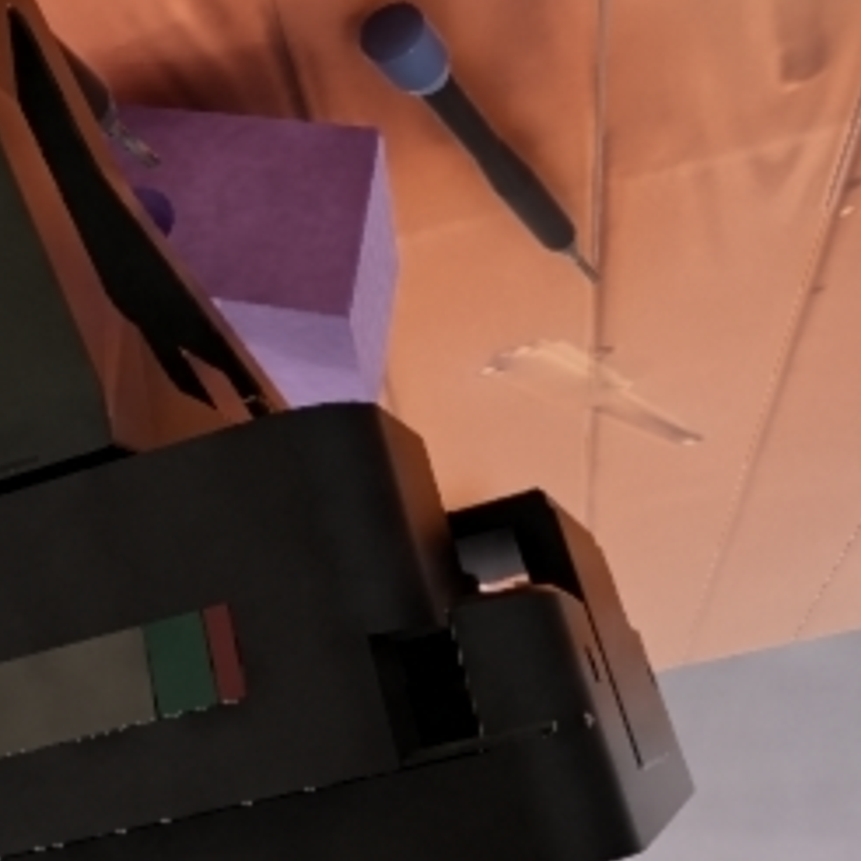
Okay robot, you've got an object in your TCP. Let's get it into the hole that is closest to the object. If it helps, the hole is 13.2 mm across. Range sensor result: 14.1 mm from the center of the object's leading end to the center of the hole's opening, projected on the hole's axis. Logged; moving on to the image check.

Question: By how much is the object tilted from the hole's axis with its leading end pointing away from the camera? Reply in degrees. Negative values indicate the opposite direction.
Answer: 6

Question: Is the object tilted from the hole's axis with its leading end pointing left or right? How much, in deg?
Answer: 14° right
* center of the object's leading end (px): (159,167)
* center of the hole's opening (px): (137,219)
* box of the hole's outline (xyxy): [100, 186, 174, 254]
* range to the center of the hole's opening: 22.5 cm
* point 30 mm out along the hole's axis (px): (95,125)
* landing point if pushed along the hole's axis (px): (175,210)
